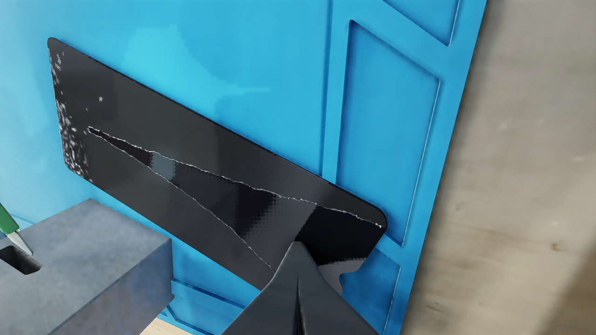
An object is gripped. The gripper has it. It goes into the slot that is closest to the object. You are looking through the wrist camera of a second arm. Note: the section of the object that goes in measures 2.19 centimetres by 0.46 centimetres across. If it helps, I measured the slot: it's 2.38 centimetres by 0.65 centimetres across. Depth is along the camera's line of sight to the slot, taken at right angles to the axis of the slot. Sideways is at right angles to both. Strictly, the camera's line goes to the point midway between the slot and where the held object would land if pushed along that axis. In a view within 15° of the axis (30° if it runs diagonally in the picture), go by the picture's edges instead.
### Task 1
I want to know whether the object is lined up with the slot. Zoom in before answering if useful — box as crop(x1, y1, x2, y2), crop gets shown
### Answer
crop(0, 200, 100, 300)
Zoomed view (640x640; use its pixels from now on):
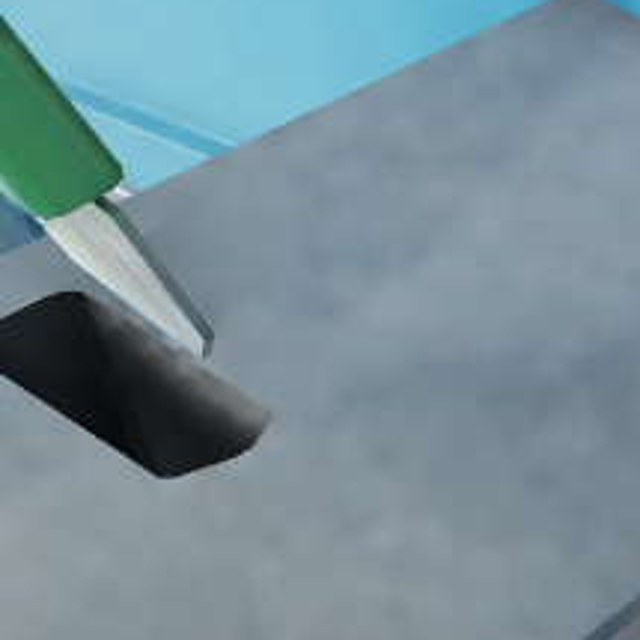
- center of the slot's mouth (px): (122, 383)
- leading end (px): (152, 317)
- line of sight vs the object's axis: 49°
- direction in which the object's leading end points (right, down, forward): [-0.11, 0.79, 0.60]
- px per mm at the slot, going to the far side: 9.4
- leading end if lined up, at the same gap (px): (103, 339)
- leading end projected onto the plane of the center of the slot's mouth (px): (169, 359)

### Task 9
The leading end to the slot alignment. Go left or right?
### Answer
left

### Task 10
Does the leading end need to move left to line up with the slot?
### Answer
yes

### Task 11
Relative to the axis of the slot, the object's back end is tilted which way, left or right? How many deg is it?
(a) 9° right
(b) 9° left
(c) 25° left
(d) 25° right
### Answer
b

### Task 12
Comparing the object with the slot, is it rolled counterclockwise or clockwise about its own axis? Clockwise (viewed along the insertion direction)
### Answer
clockwise

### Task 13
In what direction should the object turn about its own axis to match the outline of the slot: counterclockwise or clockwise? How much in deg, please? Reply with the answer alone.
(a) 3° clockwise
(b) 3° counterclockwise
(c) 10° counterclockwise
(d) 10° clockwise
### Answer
b

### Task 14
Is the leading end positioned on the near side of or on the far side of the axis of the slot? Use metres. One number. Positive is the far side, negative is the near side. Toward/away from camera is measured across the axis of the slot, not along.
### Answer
0.0006

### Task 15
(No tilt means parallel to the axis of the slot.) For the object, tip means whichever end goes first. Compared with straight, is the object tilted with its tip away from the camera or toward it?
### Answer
It's tilted with its tip away from the camera.
